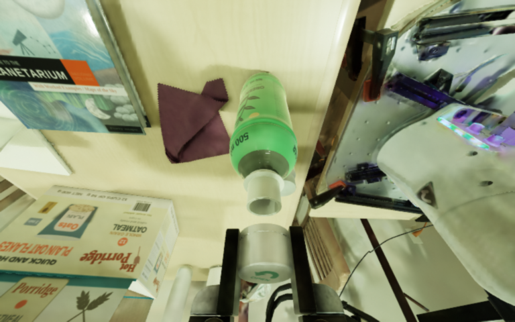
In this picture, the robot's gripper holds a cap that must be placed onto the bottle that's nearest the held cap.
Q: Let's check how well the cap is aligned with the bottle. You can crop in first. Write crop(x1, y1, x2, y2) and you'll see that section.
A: crop(180, 180, 320, 320)
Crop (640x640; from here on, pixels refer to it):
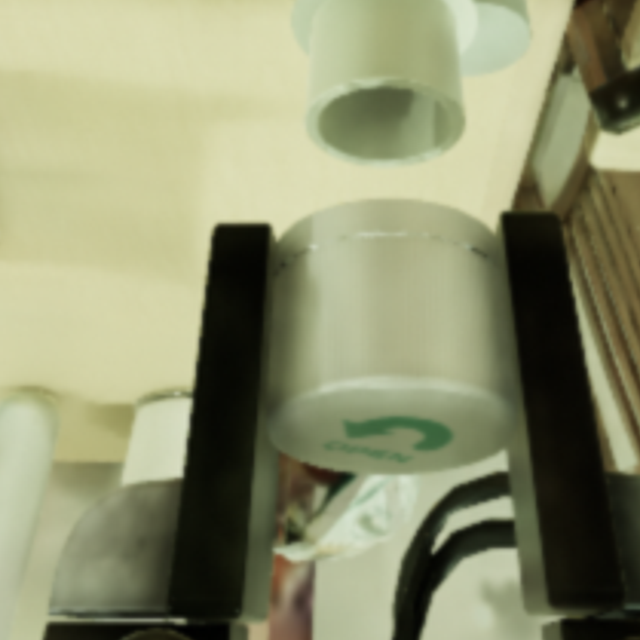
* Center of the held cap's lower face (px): (387, 259)
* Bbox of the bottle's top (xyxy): [304, 79, 466, 168]
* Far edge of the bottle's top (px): (385, 168)
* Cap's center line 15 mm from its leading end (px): (391, 381)
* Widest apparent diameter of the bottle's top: 162 px
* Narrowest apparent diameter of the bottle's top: 89 px
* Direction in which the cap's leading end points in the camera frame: [0.00, -0.63, 0.77]
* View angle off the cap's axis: 63 deg
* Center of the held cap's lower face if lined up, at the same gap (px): (385, 266)
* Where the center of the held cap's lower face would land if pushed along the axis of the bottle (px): (386, 118)
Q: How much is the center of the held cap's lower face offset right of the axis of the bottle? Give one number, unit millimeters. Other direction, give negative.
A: 0.3
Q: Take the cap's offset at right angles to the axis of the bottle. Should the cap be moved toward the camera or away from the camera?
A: away from the camera
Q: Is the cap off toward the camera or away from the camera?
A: toward the camera
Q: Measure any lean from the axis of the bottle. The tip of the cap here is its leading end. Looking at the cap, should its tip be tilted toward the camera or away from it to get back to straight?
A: toward
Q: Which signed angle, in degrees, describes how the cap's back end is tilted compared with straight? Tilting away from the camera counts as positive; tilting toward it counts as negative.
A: -3°
